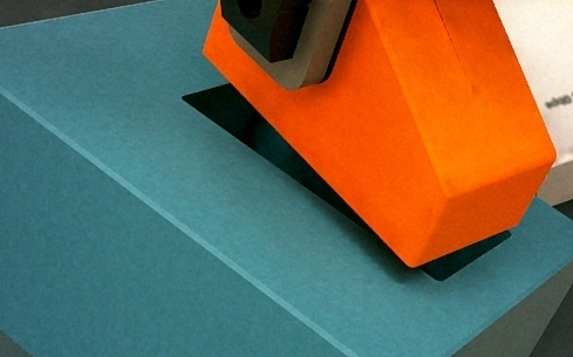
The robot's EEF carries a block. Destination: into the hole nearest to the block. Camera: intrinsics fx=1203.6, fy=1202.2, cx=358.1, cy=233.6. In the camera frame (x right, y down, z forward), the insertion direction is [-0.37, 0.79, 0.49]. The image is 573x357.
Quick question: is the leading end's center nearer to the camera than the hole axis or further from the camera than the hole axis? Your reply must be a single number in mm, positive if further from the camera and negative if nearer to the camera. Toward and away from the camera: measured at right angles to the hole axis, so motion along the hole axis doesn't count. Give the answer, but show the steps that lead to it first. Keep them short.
Leading end at [357, 137], hole at [348, 166]
Gap along the axis ≈ 10.1 mm
Pushed straight in, it lands at [338, 179]
Its miss has a component of 15.8 px nearer to the camera
Scale that way ≈ 2.29 px/mm
Offset = 15.8 / 2.29 = 6.9 mm
Answer: -6.9

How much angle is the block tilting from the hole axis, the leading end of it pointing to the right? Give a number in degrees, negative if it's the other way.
0

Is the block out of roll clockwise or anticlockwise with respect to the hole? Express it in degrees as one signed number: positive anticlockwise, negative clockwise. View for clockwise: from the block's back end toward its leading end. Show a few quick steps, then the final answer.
Across its leading end, its midline runs from [259, 39] to [467, 247]
Matched to the hole, that would run from [237, 46] to [486, 236]
So it's rolled about 11° clockwise
Answer: -11

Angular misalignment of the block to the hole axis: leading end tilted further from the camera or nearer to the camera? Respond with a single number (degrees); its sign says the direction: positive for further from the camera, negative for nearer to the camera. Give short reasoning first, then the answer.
Leading end at [357, 137]
30 mm back along its center line: [413, 11]
If it were straight, that would be at [418, 1]
The difference has a component of 8.8 px nearer to the camera
At about 1.82 px/mm, that's 8.8 / 1.82 = 4.8 mm
Its back end leans asin(4.8 / 30) = 9° that way, so its leading end points further from the camera
Answer: 9
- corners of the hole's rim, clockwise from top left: [178, 97], [273, 70], [513, 234], [440, 283]
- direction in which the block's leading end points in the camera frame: [-0.33, 0.70, 0.63]
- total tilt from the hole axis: 9 degrees
